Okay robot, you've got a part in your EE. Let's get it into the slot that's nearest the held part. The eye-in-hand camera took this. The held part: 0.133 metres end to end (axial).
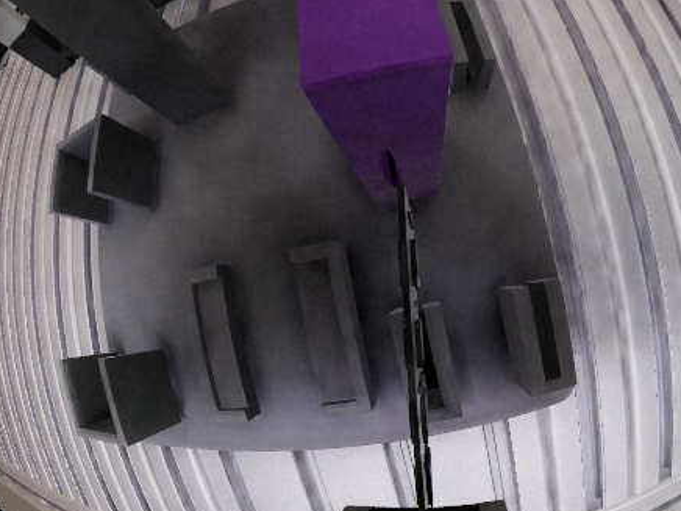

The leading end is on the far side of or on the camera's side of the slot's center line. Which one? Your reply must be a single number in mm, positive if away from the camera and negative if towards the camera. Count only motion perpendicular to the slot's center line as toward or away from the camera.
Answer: -18.8
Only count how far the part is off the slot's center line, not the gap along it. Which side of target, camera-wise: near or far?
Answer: Near.
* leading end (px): (406, 204)
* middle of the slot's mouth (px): (390, 171)
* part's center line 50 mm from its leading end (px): (423, 448)
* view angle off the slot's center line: 71.1°
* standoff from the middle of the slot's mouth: 13.9 mm
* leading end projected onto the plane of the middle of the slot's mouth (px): (394, 141)
